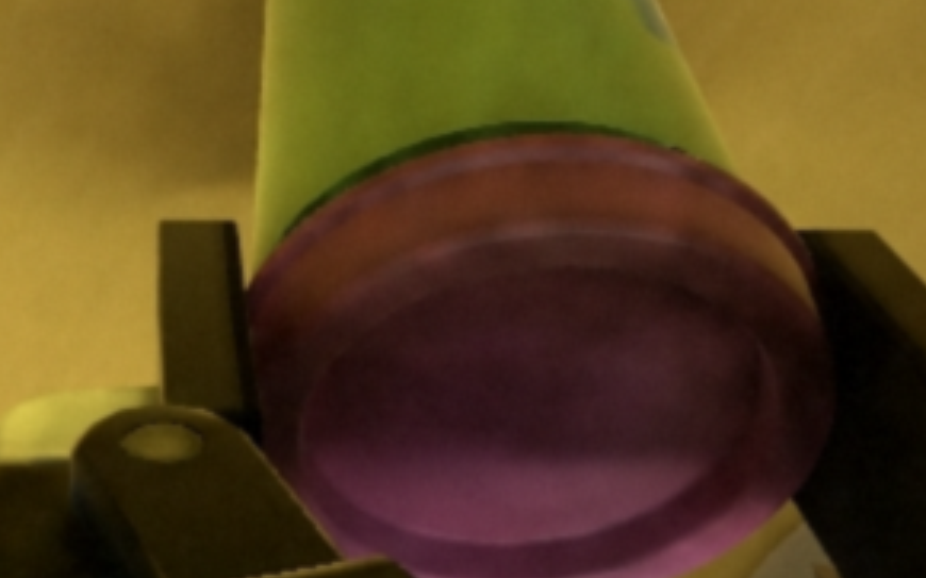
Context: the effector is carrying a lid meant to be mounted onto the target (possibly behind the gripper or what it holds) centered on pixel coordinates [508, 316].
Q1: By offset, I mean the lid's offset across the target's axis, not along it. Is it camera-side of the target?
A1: Yes.

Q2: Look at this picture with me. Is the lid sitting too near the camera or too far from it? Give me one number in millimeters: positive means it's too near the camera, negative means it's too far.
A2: +1.8 mm
